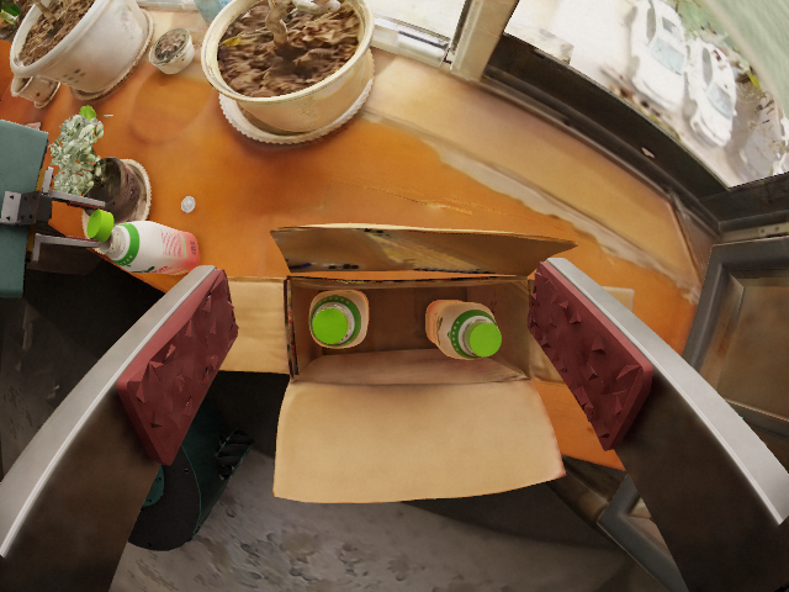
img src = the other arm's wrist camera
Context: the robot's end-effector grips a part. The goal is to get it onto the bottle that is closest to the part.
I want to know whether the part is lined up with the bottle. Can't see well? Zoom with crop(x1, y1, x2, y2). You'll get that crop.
crop(30, 170, 160, 300)
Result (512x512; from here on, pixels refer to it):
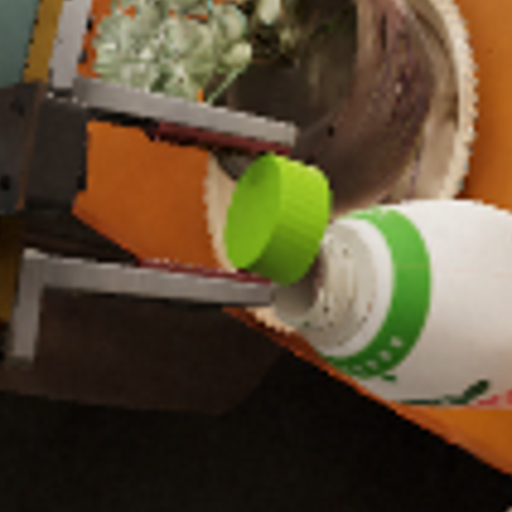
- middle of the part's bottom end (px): (297, 227)
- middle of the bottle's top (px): (297, 279)
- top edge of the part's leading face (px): (314, 169)
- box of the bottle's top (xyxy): [267, 233, 328, 326]
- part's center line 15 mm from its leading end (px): (255, 212)
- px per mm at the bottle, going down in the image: 3.8
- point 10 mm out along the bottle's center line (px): (274, 275)
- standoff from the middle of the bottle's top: 8 mm
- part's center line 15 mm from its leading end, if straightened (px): (262, 219)
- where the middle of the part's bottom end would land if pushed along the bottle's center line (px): (316, 231)
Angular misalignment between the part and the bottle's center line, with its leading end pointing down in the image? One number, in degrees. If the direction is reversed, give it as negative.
6
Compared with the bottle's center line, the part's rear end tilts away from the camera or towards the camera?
away
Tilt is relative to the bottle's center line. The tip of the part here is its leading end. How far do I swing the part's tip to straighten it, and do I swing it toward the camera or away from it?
15°, away from the camera
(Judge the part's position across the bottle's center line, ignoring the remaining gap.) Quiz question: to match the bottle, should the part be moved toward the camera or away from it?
Away from it
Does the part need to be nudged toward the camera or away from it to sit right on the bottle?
Away from it
